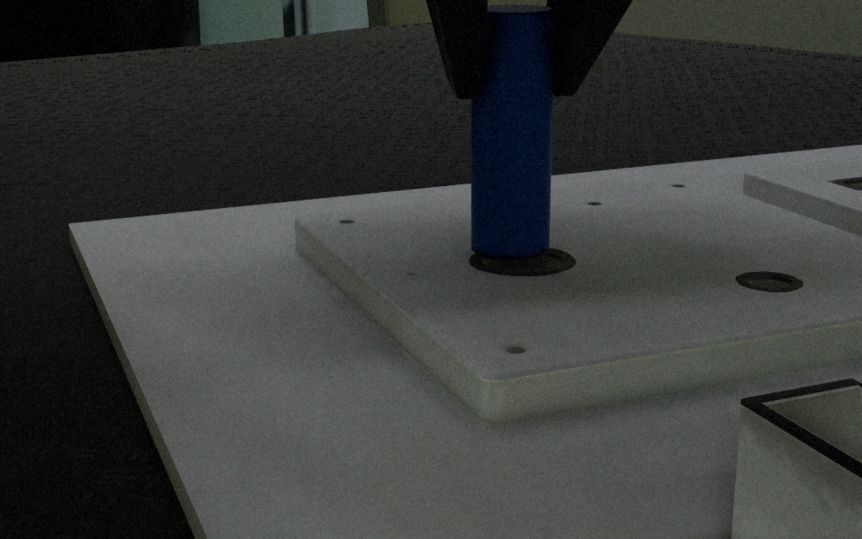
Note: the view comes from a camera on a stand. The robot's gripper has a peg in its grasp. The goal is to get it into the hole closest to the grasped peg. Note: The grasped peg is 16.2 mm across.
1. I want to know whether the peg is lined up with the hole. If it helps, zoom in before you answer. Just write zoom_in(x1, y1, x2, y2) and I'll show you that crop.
zoom_in(310, 0, 700, 390)
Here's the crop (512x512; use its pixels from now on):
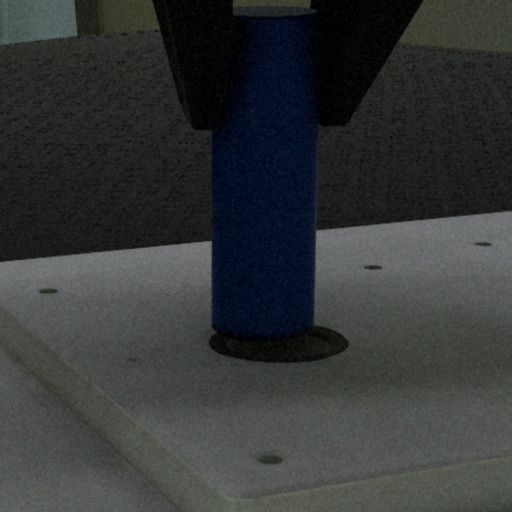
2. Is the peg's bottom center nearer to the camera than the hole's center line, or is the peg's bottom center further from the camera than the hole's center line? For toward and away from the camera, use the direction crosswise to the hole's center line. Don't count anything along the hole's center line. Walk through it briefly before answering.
Bottom at x=262, y=328, hole at x=278, y=342
Gap along the axis ≈ 1.7 mm
Pushed straight in, it lands at x=262, y=338
Its miss has a component of 3.3 px further from the camera
Scale that way ≈ 1.81 px/mm
Offset = 3.3 / 1.81 = 1.8 mm
Answer: Further
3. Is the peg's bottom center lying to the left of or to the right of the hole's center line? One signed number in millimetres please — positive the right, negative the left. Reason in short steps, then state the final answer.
Bottom at x=262, y=328, hole at x=278, y=342
Gap along the axis ≈ 1.7 mm
Pushed straight in, it lands at x=262, y=338
Its miss has a component of 15.9 px to the left
Scale that way ≈ 6.35 px/mm
Offset = 15.9 / 6.35 = 2.5 mm
Answer: -2.5
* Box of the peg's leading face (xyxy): [211, 313, 313, 343]
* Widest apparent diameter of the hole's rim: 109 px
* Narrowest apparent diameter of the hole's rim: 31 px
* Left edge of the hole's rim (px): x=223, y=341
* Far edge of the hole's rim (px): x=278, y=326
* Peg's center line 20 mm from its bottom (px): x=264, y=204
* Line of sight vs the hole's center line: 73 degrees
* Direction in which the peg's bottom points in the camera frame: [0.01, 0.95, 0.31]
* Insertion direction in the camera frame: [0.01, 0.96, 0.29]
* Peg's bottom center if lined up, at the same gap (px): x=278, y=331
